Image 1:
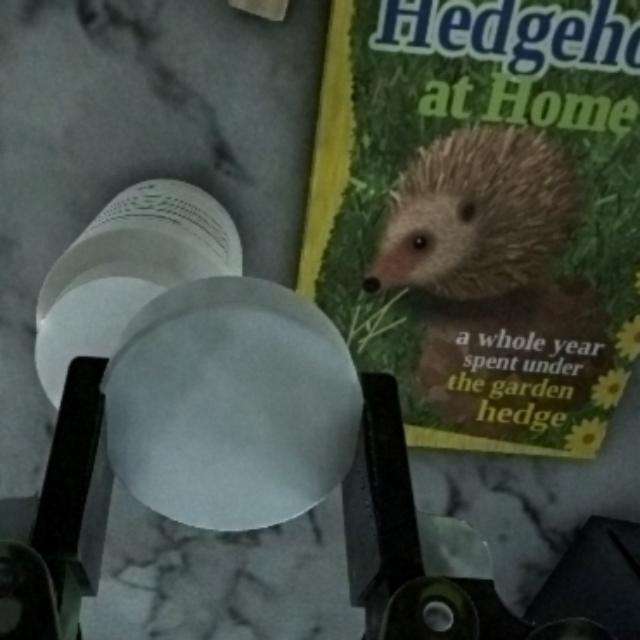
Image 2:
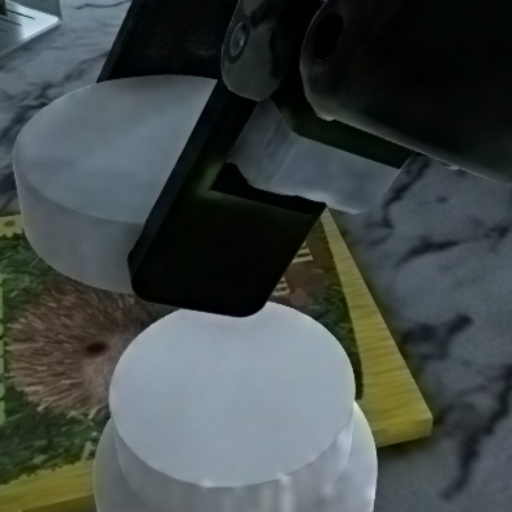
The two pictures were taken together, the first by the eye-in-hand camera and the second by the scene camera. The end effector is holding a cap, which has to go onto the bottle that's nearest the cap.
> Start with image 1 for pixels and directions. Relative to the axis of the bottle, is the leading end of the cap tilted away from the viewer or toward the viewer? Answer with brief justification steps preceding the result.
If it were straight, the cap would be seen about 27° from end-on
It's seen about 30° from end-on
Its tail end leans 30 - 27 = 3° away from the viewer, so its leading end points toward the viewer
=> toward
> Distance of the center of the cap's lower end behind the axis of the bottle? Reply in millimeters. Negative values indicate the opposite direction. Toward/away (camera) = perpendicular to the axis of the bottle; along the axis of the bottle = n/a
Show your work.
Image 1: leading end at (231, 394), bottle at (127, 366)
Image 2: leading end at (165, 203), bottle at (233, 382)
Let g be the gap along the axis, d the offset away from image 1's camera, and s the offset to the right in image 1
s ≈ 21.9 mm
In image 1 it looks -1.8 mm out along the axis: 0.45 g + 0.88 d - 0.15 s = -1.8
In image 2 it looks 30.7 mm out along the axis: 0.66 g + 0.03 d + 0.75 s = 30.7
Solving: g = 22.1 mm, d = -9.6 mm
=> -9.6
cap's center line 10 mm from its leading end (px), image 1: (230, 421)
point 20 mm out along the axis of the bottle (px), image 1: (112, 408)
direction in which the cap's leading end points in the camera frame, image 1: [-0.01, -0.52, 0.85]
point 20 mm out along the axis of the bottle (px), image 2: (228, 294)
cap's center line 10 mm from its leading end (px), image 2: (163, 154)
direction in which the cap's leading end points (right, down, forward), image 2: [-0.06, 0.81, 0.58]
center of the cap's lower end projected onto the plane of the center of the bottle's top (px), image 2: (174, 297)
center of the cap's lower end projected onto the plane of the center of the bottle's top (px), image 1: (232, 348)
